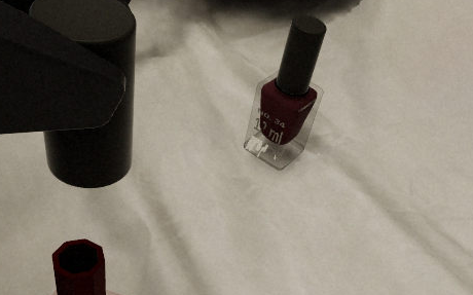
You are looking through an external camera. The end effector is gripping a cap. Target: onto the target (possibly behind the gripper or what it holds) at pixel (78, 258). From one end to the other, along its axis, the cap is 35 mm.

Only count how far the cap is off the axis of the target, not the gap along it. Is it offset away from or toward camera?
Away

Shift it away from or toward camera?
Toward

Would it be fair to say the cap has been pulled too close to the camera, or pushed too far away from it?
pushed

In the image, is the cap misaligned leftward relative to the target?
No

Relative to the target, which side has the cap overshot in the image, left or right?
Right

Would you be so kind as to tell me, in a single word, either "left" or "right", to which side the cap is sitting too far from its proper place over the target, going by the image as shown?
right
